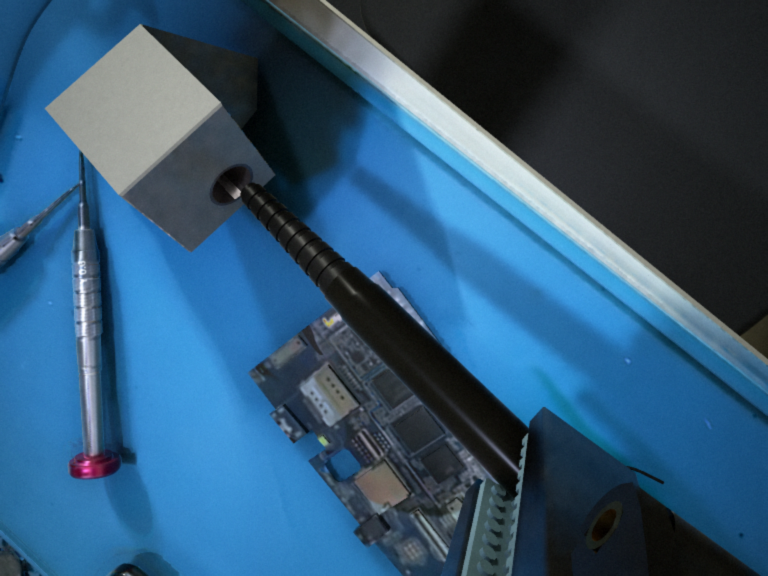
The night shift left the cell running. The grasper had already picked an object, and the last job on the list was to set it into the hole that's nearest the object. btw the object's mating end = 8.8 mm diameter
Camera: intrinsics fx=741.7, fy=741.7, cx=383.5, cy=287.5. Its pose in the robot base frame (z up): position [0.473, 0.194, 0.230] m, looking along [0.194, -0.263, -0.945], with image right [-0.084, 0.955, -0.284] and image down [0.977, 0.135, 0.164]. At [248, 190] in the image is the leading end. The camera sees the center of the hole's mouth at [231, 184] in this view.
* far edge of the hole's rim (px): [241, 194]
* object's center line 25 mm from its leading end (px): [311, 253]
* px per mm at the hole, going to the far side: 2.5
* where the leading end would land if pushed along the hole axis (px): [241, 183]
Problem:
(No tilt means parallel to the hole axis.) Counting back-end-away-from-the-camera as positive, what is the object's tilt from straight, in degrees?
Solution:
4 degrees
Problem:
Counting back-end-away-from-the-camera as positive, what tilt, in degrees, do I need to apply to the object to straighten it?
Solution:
-4 degrees
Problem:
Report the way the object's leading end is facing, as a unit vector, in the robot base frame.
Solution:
[-0.52, -0.82, -0.23]
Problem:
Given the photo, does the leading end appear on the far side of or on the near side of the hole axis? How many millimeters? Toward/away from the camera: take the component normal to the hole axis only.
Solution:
2.5 mm to the far side
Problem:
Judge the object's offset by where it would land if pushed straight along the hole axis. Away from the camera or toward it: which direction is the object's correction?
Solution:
Toward the camera.
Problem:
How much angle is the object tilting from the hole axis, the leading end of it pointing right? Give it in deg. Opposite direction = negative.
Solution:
-1
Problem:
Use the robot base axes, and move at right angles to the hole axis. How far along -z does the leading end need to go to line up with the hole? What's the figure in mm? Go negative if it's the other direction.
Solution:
-2.9
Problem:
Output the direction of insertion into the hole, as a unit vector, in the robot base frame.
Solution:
[-0.50, -0.81, -0.29]
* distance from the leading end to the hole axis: 3.2 mm
